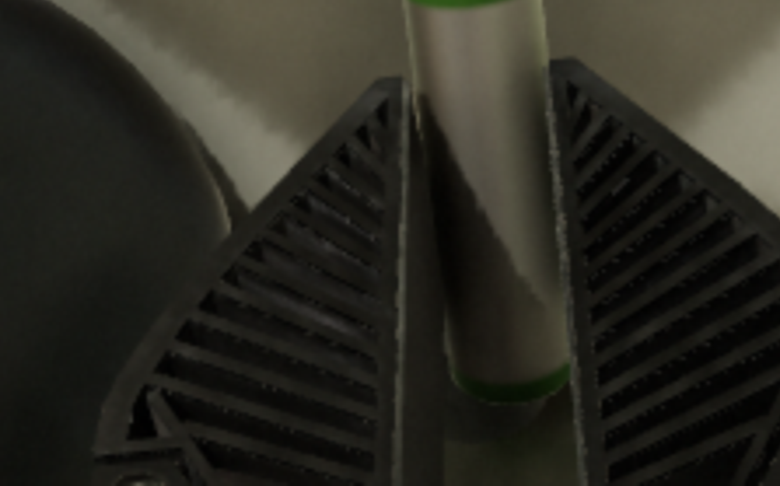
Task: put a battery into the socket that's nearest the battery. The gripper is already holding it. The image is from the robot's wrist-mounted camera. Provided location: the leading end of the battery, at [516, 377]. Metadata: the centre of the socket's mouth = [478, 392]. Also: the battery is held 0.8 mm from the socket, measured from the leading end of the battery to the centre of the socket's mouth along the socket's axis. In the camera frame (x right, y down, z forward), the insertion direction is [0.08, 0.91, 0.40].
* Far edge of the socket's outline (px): [474, 345]
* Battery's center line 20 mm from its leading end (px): [497, 214]
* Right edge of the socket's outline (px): [546, 384]
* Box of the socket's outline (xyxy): [411, 345, 547, 443]
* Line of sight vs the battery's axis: 55°
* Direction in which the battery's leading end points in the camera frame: [0.10, 0.95, 0.28]
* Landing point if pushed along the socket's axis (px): [516, 383]
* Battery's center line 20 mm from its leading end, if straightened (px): [501, 227]
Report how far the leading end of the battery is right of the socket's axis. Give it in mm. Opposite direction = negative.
4
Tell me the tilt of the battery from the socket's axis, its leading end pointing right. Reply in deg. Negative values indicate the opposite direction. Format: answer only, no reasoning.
1
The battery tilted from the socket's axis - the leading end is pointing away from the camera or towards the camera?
Towards
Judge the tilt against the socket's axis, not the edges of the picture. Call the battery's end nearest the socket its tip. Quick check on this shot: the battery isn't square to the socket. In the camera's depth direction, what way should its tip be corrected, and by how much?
Away from the camera, 7°
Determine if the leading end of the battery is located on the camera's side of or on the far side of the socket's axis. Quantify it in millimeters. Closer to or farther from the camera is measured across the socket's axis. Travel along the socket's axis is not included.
Far side, 1 mm
